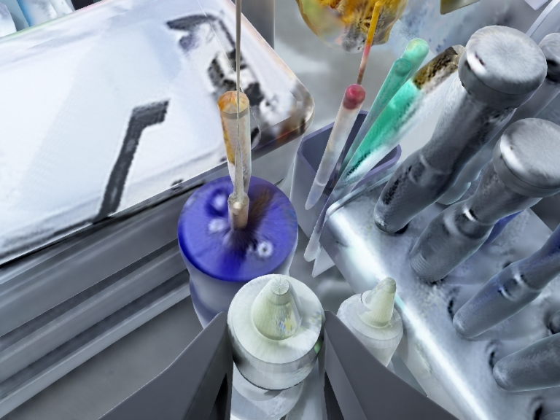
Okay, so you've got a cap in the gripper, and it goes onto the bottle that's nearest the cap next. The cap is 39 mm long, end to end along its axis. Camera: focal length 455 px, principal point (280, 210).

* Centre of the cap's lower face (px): (273, 346)
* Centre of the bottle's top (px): (260, 359)
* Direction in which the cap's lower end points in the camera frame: [-0.02, 0.55, 0.83]
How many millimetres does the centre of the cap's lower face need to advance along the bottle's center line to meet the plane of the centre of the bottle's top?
Unclear when looking along the axis: about 24 to 41 mm. A look from the side would help.
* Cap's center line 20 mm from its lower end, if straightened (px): (276, 330)
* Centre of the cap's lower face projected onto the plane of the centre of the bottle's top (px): (271, 362)
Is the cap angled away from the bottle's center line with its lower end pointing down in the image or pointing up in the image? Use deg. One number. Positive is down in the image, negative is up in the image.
7
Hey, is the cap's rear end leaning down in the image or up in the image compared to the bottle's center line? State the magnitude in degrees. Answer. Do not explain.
7° up
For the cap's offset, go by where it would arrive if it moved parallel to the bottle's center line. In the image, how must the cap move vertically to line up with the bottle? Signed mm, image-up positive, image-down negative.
+0.9 mm
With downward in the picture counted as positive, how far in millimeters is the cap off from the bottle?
+0.9 mm
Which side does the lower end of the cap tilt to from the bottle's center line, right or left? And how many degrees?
1° right
